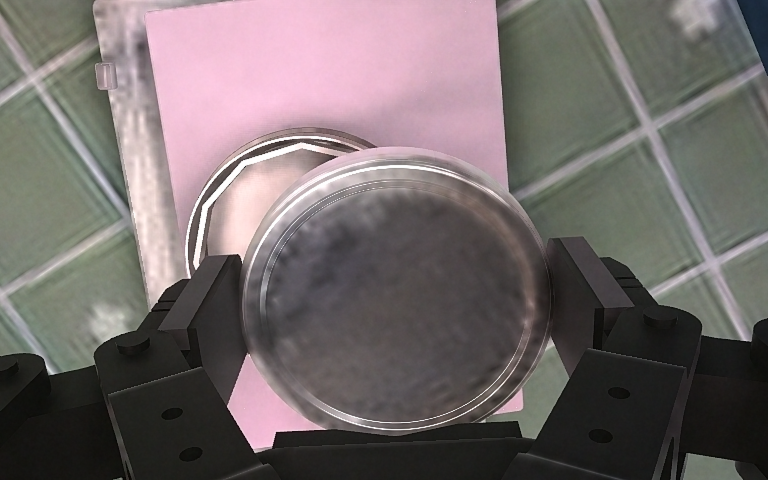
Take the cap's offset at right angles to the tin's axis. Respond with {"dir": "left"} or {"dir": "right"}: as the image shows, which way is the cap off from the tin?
{"dir": "right"}
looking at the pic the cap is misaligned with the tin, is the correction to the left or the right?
to the left
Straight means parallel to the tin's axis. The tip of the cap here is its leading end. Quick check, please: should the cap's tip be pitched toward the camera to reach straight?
No
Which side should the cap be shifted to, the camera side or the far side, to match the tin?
The far side, 3.8 mm.
